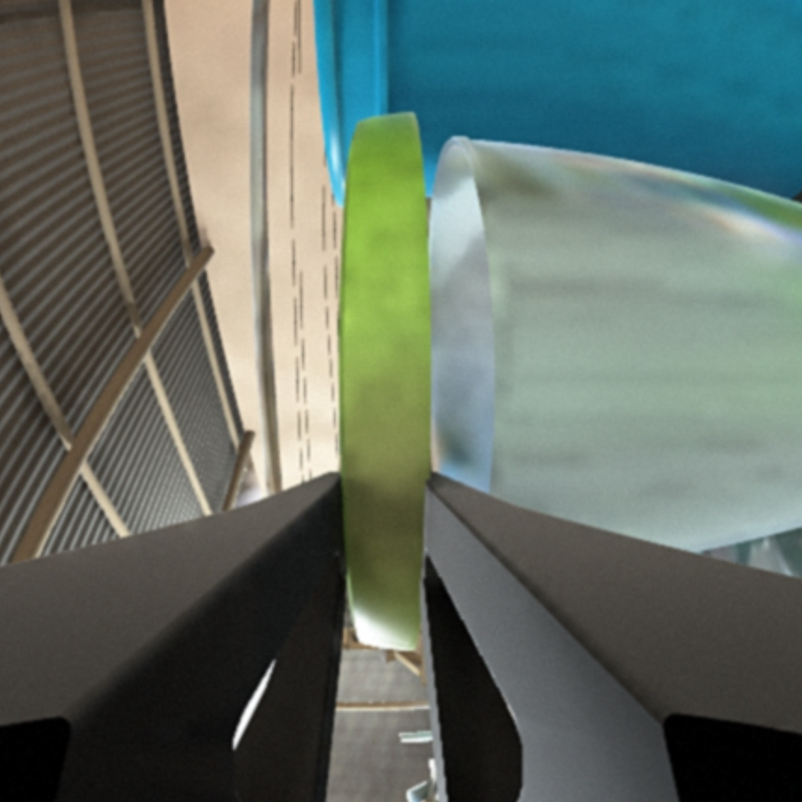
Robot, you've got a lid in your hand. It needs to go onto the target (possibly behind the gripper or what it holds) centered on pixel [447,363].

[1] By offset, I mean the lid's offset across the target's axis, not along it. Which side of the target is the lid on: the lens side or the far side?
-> the lens side

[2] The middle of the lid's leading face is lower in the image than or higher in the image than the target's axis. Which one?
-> lower

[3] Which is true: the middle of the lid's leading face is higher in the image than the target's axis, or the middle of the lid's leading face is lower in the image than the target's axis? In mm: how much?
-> 5 mm lower
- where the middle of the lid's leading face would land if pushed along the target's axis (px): x=457, y=380
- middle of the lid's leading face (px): x=408, y=381
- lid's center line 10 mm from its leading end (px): x=371, y=381
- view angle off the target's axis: 83 degrees
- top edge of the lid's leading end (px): x=407, y=140
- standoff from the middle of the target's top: 13 mm

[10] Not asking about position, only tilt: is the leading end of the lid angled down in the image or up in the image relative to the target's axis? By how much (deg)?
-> 1 degree down

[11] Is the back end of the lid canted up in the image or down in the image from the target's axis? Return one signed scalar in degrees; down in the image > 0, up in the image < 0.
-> -1
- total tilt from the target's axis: 1 degree
